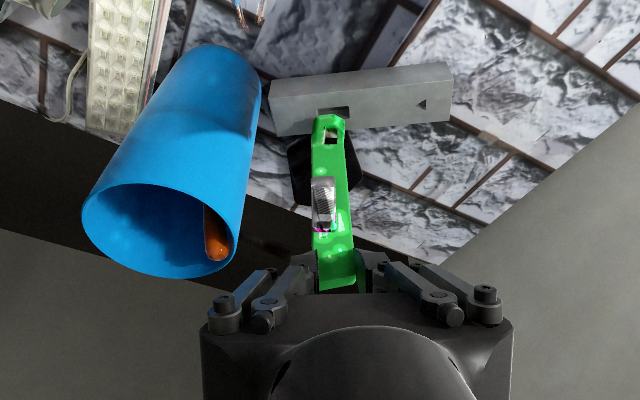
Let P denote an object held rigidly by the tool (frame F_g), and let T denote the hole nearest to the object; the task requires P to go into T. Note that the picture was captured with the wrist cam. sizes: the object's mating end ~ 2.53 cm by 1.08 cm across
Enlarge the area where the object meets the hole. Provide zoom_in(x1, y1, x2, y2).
zoom_in(260, 90, 380, 210)
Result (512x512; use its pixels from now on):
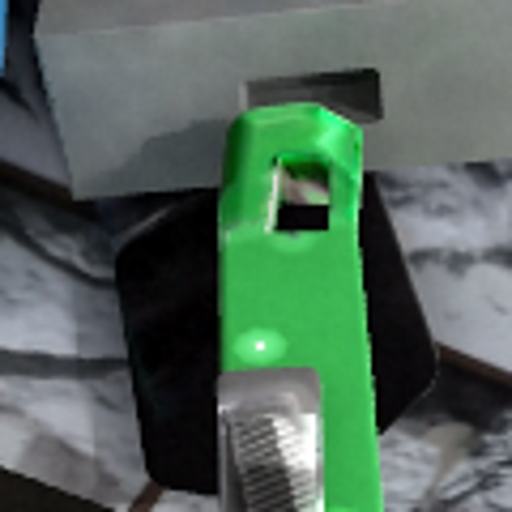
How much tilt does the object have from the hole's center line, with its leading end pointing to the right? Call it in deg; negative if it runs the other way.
0
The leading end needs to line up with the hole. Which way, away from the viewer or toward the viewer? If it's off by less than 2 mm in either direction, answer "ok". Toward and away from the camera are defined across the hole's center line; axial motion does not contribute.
ok
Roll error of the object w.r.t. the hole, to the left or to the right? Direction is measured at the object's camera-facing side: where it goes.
Right
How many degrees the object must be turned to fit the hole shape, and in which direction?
6° counterclockwise
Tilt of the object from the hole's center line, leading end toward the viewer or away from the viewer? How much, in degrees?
Toward, 3°
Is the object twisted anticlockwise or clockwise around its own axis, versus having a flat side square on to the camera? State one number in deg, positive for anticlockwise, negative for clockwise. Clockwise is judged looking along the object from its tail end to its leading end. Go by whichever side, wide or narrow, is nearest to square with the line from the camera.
-1
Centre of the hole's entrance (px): (311, 101)
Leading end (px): (290, 122)
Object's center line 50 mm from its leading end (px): (293, 305)
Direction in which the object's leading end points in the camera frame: [0.01, -0.75, 0.67]
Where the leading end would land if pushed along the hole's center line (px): (291, 102)
